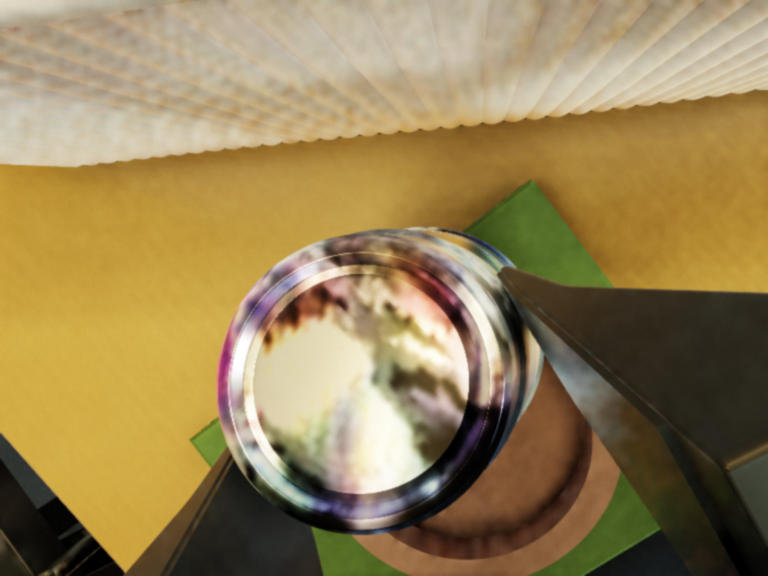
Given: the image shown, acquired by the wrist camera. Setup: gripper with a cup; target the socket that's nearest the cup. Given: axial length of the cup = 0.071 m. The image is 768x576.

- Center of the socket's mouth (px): x=463, y=444
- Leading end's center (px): x=418, y=347
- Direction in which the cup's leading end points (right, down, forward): [0.21, 0.02, 0.98]
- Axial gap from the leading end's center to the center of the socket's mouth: 8.7 mm
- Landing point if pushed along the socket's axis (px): x=421, y=340
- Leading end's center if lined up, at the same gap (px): x=463, y=456
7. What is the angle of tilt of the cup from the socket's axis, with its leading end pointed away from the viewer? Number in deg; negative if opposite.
7
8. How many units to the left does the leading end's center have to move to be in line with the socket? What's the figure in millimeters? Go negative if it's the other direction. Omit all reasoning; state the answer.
-16.9
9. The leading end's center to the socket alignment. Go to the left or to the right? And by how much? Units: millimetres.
Right, 16.9 mm
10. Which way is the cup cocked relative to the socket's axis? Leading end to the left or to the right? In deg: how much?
Right, 5°
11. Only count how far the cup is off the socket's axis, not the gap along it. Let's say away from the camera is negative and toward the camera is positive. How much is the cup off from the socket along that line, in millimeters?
+27.4 mm
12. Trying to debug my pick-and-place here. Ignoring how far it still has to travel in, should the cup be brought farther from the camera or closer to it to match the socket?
Farther
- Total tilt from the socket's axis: 9°
